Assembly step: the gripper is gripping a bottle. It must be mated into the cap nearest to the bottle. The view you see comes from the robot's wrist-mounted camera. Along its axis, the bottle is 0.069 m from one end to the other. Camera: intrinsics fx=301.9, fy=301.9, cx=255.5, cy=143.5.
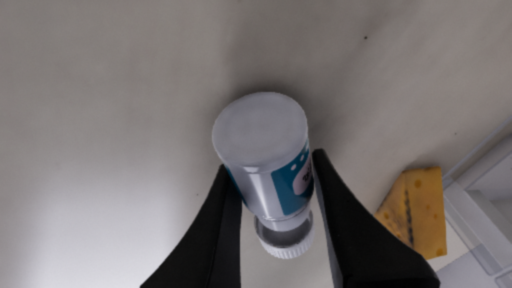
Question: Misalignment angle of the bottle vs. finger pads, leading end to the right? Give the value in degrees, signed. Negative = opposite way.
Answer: 1.1
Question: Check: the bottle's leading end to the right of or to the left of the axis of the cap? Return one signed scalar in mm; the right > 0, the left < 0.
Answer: 2.2
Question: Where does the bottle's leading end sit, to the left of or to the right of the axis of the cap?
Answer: Right
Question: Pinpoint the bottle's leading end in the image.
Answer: (282, 204)
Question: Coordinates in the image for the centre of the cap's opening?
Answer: (282, 218)
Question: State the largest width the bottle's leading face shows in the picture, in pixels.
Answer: 56
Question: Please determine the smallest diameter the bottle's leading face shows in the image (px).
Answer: 50
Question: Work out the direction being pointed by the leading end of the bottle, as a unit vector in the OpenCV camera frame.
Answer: [0.21, 0.61, 0.76]
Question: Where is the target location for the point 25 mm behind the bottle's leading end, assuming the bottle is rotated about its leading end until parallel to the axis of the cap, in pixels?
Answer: (275, 180)
